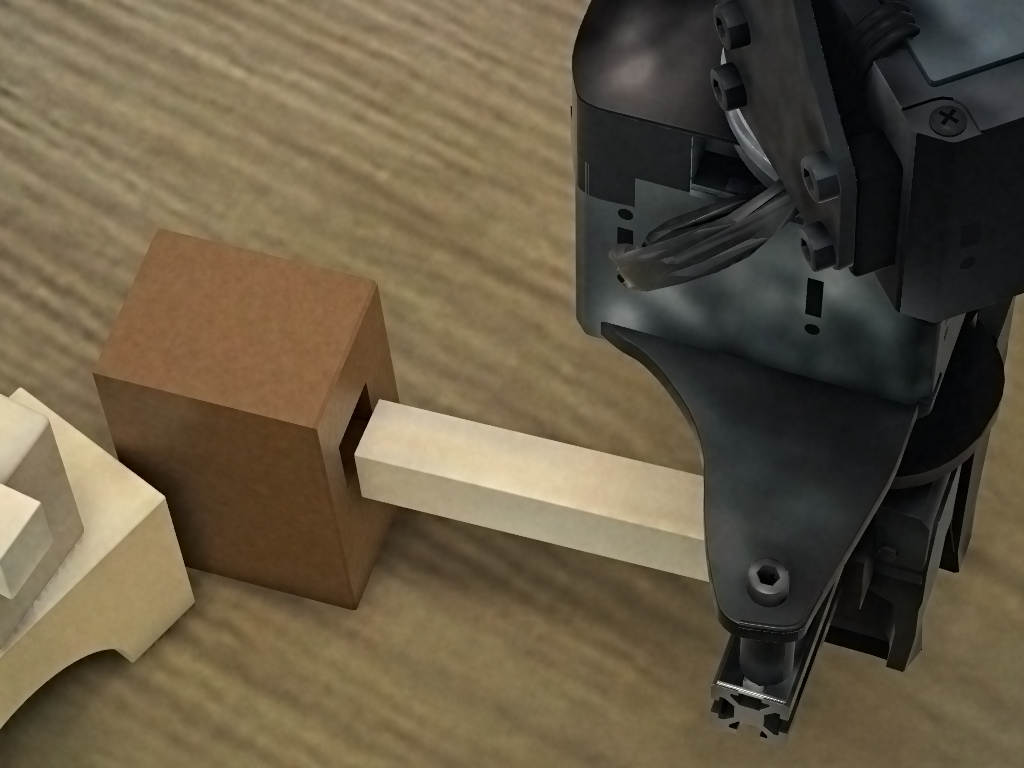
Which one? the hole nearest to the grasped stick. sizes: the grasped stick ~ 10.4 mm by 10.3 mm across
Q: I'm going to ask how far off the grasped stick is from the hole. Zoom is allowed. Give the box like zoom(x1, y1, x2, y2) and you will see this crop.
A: zoom(240, 270, 630, 660)
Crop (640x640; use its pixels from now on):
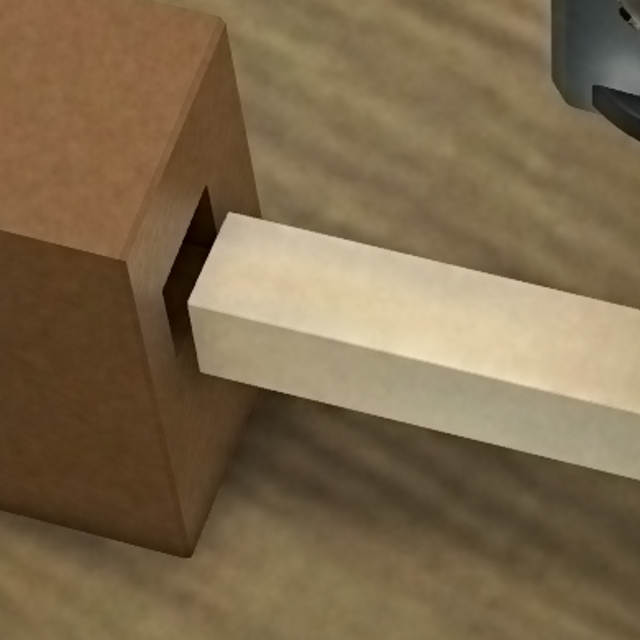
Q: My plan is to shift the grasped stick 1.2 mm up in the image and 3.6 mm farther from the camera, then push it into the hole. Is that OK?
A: No. That move goes the wrong way. Turn the grasped stick 5° counterclockwise, as seen from its back end. Move the grasped stick 1.2 mm up in the image and 3.6 mm closer to the camera. Then guide it straight in.
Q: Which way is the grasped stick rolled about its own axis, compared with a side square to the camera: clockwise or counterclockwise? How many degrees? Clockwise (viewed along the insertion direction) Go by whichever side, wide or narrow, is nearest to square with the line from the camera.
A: 33° clockwise
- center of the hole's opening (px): [191, 271]
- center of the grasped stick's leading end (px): [213, 291]
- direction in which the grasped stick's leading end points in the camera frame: [-0.94, -0.22, 0.26]
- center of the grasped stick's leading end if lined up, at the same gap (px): [206, 275]
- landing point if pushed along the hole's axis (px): [198, 288]
